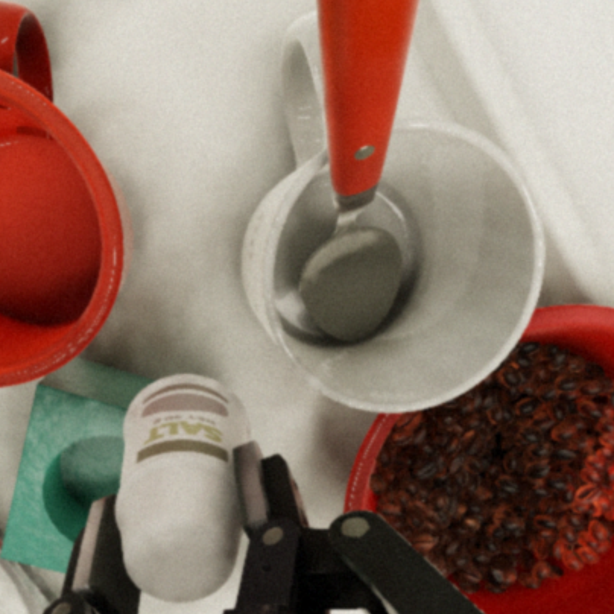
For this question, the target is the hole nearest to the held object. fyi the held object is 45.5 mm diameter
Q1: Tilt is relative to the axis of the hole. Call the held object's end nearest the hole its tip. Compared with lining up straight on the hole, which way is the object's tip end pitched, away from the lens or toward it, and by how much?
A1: Toward the lens, 9°

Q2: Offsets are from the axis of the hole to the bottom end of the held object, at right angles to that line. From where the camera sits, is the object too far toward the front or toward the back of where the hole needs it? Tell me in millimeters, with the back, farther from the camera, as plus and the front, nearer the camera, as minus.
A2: -38.8 mm

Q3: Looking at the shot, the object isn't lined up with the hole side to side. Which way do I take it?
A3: Left

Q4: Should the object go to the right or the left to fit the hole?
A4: It should go to the left.

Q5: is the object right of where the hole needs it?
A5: yes

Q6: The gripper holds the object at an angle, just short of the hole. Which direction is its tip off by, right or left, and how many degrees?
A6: Left, 3 degrees

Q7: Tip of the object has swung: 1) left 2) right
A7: 1

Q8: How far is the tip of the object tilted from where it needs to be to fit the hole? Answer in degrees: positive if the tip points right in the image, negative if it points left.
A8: -3°
